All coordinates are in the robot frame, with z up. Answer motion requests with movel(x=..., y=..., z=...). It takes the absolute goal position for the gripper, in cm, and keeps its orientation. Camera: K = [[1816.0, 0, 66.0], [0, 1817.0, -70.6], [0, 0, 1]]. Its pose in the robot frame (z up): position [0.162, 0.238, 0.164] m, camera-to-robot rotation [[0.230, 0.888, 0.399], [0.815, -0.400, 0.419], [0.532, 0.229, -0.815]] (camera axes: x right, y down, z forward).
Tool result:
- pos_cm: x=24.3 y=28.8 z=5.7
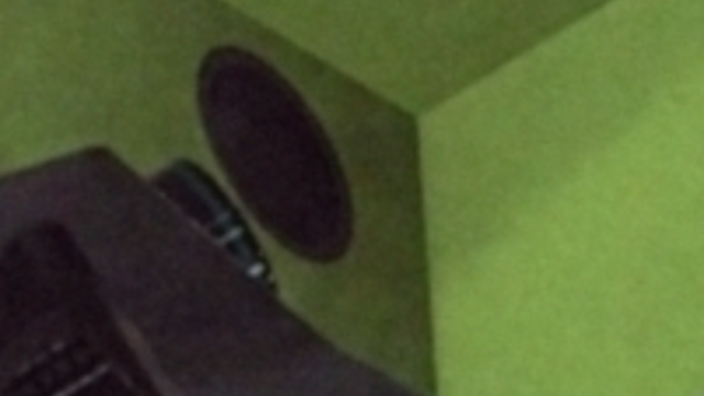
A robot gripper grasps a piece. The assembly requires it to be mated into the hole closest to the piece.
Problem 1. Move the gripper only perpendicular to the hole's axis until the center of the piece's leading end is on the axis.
movel(x=23.8, y=28.8, z=5.8)
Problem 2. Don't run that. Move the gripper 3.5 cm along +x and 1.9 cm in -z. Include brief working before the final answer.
Now at x=24.3 y=28.8 z=5.7
Move by x=3.5 y=0.0 z=-1.9
x: 24.3 + 3.5 = 27.8
y: 28.8 + 0.0 = 28.8
z: 5.7 - 1.9 = 3.8
So: movel(x=27.8, y=28.8, z=3.8)
